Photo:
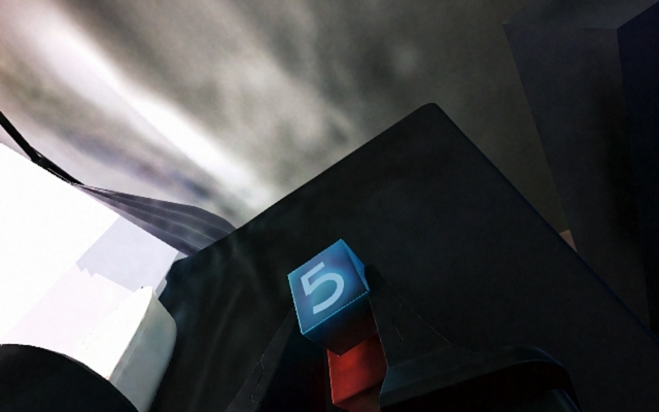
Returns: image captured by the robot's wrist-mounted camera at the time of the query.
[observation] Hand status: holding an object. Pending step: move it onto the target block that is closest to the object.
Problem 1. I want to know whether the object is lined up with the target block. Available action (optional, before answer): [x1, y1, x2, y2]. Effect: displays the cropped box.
[210, 172, 450, 412]
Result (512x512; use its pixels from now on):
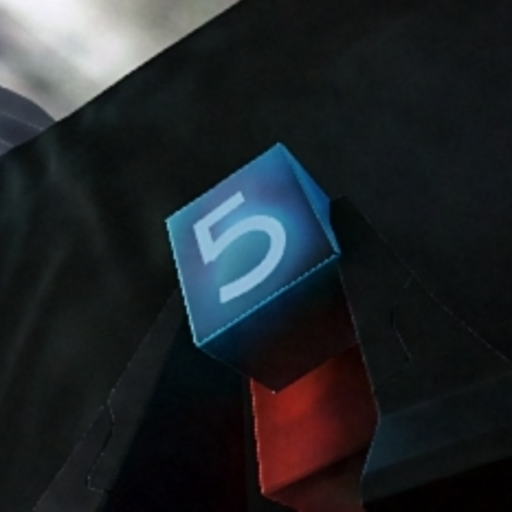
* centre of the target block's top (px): [308, 386]
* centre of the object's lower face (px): [309, 294]
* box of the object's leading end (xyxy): [236, 208, 399, 395]
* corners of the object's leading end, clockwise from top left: [236, 275], [337, 208], [399, 317], [276, 395]
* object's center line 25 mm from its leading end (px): [254, 245]
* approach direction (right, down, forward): [0.62, 0.62, 0.48]
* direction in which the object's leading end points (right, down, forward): [0.49, 0.62, 0.61]
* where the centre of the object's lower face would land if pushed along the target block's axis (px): [323, 304]
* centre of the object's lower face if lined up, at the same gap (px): [293, 377]

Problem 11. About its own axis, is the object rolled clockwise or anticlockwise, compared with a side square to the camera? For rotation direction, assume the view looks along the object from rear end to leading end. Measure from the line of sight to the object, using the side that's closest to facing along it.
clockwise

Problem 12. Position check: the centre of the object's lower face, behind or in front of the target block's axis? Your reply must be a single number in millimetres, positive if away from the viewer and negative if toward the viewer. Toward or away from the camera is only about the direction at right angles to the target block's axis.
7

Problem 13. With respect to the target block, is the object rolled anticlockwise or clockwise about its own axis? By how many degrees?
anticlockwise, 9°

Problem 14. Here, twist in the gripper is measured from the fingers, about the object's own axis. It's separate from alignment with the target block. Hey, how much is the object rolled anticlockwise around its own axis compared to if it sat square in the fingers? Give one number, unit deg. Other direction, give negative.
11

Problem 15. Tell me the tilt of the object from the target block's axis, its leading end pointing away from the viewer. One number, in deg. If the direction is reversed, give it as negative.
11

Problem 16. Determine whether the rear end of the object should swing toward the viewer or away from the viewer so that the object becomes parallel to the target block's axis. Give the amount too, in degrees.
away, 11°
